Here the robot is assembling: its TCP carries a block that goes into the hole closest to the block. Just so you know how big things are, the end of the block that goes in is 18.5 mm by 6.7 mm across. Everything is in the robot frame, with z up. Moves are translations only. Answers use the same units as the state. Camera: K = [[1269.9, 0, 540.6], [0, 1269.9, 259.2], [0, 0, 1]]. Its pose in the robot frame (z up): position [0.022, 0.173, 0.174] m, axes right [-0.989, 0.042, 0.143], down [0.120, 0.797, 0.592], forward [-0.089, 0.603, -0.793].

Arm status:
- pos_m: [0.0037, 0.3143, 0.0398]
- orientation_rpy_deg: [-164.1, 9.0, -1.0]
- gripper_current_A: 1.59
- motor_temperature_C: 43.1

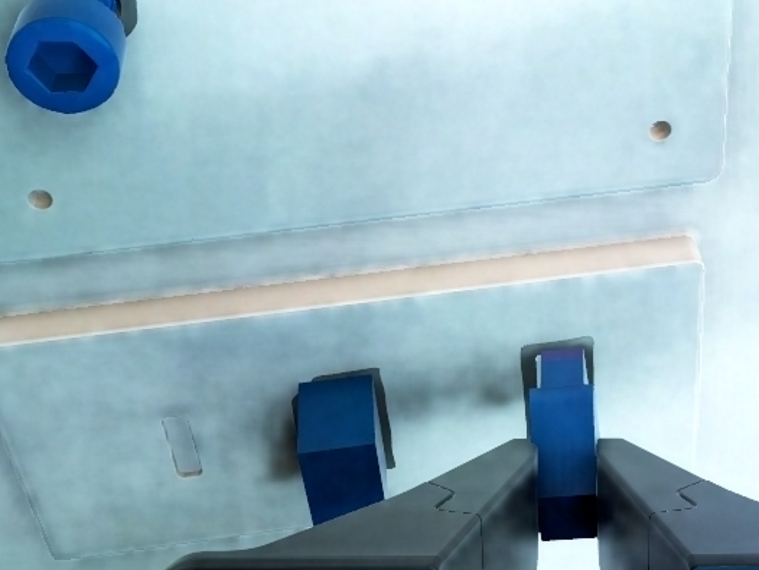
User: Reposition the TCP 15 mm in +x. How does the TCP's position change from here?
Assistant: [0.0150, 0.0000, 0.0000]

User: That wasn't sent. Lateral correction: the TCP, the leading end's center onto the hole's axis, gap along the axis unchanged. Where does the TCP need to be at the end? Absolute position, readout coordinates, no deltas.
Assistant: [0.0040, 0.3245, 0.0398]
